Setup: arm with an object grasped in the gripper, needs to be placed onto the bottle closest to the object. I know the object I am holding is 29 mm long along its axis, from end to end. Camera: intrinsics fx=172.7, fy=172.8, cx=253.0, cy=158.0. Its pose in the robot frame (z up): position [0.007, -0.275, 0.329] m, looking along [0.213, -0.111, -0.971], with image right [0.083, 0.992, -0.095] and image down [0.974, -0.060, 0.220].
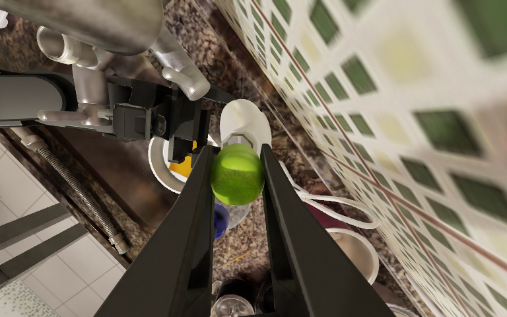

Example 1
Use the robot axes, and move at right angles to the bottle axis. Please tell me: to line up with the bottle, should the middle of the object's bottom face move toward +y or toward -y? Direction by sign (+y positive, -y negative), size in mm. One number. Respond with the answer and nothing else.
-1
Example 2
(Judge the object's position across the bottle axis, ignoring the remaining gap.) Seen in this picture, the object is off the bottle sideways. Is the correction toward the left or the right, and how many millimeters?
Toward the left, 1 mm
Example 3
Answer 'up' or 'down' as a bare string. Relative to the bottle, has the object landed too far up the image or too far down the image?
down
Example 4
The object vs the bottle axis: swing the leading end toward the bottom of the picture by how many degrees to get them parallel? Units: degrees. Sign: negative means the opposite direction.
4
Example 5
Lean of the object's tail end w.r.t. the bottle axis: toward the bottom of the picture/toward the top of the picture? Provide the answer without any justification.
down
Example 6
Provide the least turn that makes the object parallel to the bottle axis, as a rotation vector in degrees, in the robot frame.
[10, -5, 0]
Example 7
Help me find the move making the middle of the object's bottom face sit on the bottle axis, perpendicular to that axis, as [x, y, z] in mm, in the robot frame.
[-8.1, -0.7, 0.0]
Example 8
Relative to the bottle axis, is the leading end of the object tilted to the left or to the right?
left
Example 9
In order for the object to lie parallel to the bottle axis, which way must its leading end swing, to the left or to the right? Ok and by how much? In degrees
right, 11°
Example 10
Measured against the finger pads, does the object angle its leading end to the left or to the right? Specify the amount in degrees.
0°
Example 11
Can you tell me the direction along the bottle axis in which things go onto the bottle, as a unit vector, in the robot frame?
[0.00, 0.00, -1.00]
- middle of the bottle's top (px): [236, 150]
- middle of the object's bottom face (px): [237, 164]
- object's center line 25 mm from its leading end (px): [238, 183]
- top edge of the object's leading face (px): [237, 142]
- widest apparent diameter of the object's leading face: 45 px
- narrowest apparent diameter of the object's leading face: 42 px
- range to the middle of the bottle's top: 10.5 cm
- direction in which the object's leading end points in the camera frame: [-0.09, -0.29, 0.95]
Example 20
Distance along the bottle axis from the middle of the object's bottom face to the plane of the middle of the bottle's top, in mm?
Hard to tell when looking along the axis: probably 2 to 13 mm. A look from the side would settle it.
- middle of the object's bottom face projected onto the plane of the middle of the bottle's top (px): [239, 162]
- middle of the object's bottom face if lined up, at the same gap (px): [235, 151]
